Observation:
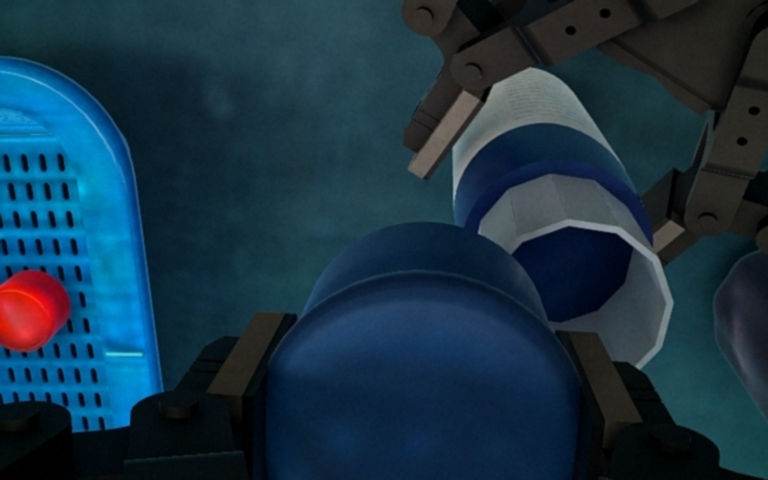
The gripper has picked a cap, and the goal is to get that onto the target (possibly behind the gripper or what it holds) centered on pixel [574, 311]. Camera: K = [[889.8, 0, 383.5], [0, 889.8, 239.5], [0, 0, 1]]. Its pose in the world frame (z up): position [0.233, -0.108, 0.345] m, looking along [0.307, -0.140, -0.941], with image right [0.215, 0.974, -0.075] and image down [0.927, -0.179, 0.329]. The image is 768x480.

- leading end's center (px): (424, 338)
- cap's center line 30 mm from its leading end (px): (420, 417)
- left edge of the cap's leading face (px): (305, 351)
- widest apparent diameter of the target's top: 197 px
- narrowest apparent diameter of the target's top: 174 px
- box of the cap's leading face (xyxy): [303, 222, 546, 445]
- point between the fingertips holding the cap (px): (421, 384)
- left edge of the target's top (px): (477, 321)
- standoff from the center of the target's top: 18.9 mm
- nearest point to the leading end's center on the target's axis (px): (586, 353)
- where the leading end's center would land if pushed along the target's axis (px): (427, 298)
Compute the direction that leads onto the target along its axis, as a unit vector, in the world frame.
[0.00, 0.00, -1.00]
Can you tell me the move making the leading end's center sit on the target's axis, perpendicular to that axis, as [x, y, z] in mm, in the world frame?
[8.3, 28.8, 0.0]
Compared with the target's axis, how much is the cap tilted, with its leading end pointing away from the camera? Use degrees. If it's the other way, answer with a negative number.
2
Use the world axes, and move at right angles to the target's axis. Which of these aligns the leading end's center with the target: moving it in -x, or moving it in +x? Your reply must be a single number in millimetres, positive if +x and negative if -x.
8.3
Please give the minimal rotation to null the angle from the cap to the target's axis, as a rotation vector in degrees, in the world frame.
[1, 2, 0]
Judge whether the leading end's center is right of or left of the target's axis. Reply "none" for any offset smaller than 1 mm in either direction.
left
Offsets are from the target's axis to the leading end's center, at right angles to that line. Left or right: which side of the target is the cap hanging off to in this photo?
left
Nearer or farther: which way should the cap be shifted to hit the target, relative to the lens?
Farther
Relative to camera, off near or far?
Near
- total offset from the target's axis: 30.0 mm
